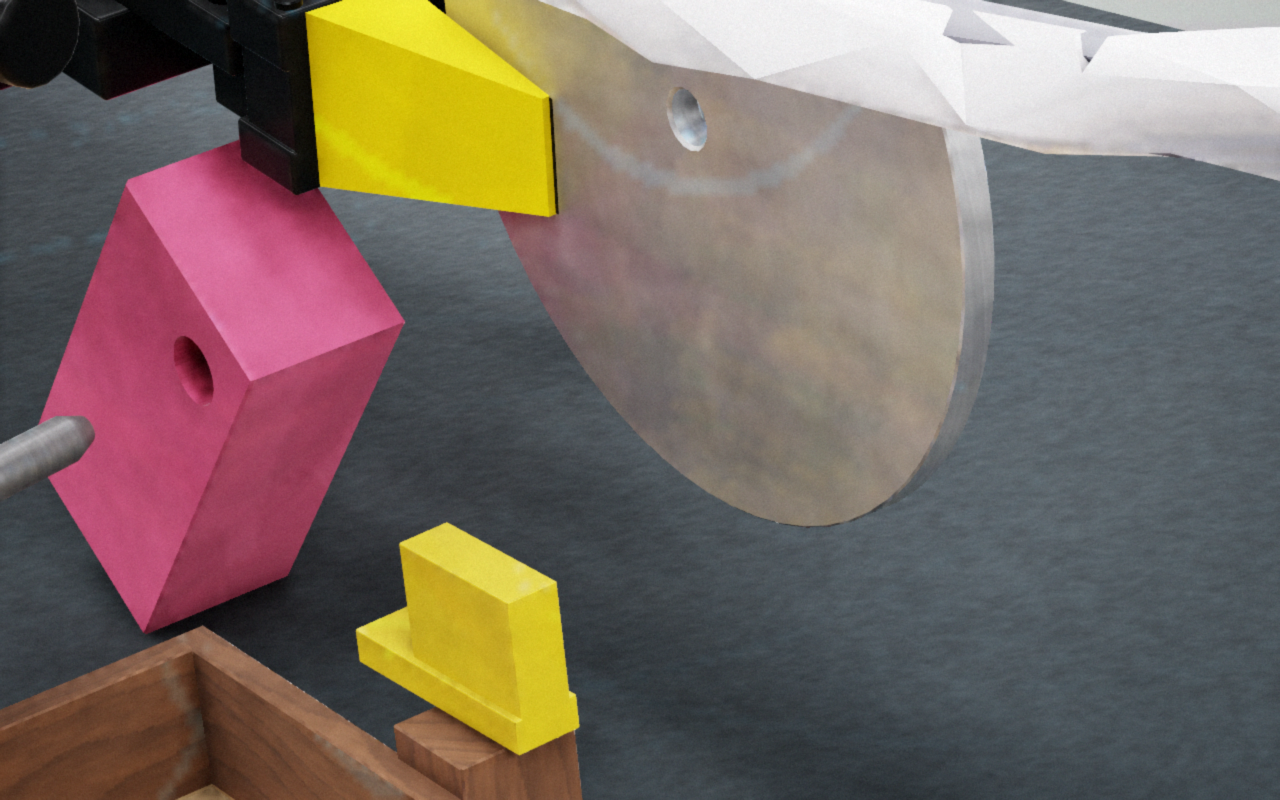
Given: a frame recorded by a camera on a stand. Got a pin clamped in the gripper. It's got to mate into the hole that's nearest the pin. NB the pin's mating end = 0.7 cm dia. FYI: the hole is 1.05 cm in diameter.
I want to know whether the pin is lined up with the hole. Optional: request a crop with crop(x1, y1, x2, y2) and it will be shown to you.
crop(0, 190, 390, 580)
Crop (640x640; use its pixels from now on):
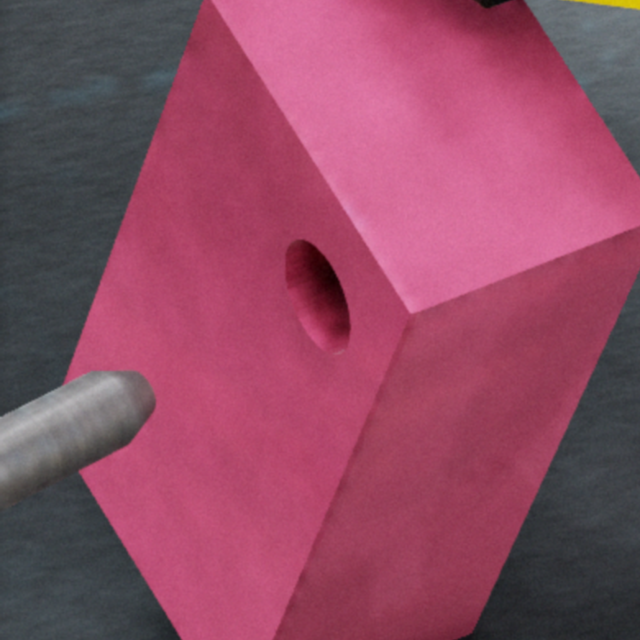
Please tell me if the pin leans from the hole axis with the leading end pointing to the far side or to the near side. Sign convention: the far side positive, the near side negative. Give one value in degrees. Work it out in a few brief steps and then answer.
If it were straight, the pin would be seen about 66° from end-on
It's seen about 54° from end-on
Its tail end leans 66 - 54 = 12° to the near side, so its leading end points to the far side
Final answer: 12
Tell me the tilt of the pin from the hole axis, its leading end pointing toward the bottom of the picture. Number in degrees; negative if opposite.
-5
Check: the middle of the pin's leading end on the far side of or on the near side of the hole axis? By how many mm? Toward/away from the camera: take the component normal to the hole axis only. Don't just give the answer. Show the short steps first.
Leading end at (141, 391), hole at (317, 297)
Gap along the axis ≈ 17.8 mm
Pushed straight in, it lands at (319, 322)
Its miss has a component of 7.8 px to the far side
Scale that way ≈ 4.98 px/mm
Offset = 7.8 / 4.98 = 1.6 mm
Final answer: 1.6 mm to the far side
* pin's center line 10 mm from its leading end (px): (54, 436)
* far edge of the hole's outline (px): (293, 306)
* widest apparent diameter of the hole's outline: 122 px
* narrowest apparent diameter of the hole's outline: 52 px
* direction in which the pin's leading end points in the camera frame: [0.66, -0.37, 0.66]
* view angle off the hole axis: 65 degrees
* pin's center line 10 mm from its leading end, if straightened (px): (39, 431)
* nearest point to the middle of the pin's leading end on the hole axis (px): (139, 365)
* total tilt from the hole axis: 13 degrees
